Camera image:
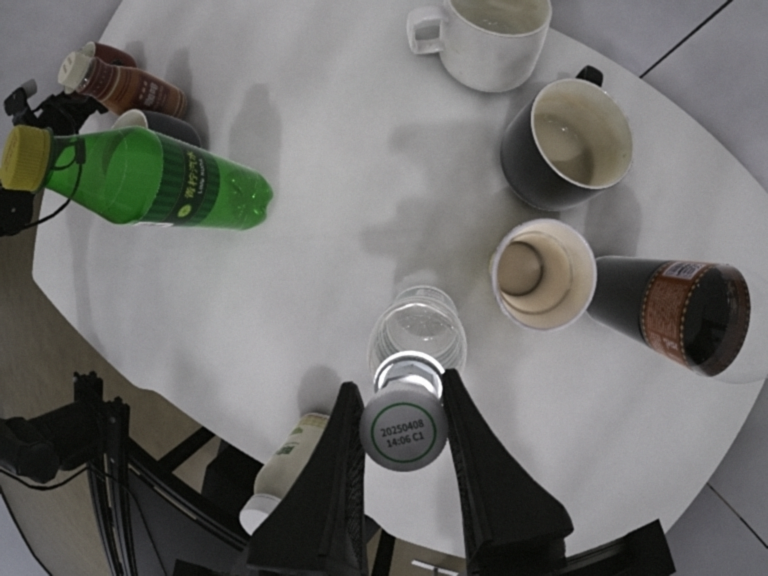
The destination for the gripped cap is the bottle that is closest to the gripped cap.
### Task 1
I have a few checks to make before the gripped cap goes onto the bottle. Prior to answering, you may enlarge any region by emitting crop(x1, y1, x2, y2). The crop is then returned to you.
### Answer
crop(290, 350, 450, 510)
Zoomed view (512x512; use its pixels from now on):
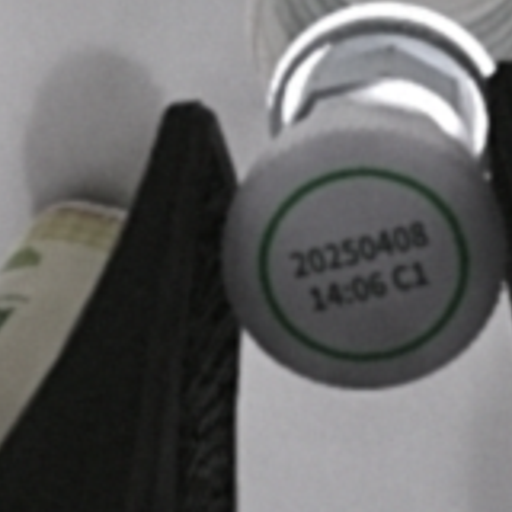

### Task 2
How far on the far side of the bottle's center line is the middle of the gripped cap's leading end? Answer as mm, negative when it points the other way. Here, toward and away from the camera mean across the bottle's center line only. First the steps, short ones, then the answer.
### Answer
Leading end at (365, 230), bottle at (374, 169)
Gap along the axis ≈ 10.0 mm
Pushed straight on, it lands at (373, 192)
Its miss has a component of 23.2 px to the far side
Scale that way ≈ 6.97 px/mm
Offset = 23.2 / 6.97 = 3.3 mm
Final answer: 3.3

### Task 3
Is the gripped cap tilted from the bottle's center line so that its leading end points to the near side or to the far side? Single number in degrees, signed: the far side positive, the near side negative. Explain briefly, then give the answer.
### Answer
Leading end at (365, 230)
10 mm back along its center line: (364, 255)
If it were straight, that would be at (357, 273)
The difference has a component of 17.4 px to the near side
At about 7.61 px/mm, that's 17.4 / 7.61 = 2.3 mm
Its rear end leans asin(2.3 / 10) = 13° that way, so its leading end points to the far side
Final answer: 13

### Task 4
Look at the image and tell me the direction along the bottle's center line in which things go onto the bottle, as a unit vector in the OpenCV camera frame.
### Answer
[0.15, -0.11, 0.98]

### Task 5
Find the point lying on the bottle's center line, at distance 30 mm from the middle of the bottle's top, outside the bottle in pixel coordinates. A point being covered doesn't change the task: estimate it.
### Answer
(349, 296)

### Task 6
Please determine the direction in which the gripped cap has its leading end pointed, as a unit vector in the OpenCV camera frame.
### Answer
[0.08, 0.11, 0.99]

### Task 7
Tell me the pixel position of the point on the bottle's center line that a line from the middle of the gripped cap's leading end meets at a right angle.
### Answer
(367, 205)
